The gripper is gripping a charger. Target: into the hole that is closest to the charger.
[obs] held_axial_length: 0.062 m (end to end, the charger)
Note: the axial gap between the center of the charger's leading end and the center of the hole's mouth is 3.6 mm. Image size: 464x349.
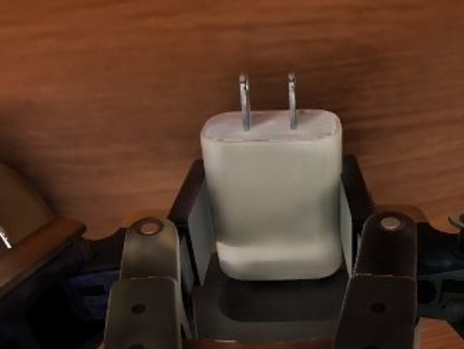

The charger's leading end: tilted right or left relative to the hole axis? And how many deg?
0°
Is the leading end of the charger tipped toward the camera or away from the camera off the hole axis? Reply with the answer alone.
away
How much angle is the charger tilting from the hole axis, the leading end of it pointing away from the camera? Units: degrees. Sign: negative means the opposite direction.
8
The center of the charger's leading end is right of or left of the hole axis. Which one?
left
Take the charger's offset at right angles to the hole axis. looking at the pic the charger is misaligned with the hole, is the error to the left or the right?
to the left
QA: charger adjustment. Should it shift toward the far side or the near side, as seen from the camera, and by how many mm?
Near side, 16.2 mm
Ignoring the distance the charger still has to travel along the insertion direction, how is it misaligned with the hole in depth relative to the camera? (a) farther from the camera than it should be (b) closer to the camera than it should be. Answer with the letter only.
a
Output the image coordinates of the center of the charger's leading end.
(280, 257)
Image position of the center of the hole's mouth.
(291, 293)
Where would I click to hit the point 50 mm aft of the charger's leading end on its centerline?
(270, 114)
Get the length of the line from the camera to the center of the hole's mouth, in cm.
13.7 cm
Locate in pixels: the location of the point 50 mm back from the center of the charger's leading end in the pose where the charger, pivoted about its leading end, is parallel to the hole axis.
(268, 107)
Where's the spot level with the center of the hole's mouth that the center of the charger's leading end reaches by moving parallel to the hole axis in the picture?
(281, 266)
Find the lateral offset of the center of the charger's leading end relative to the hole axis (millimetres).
16.3 mm
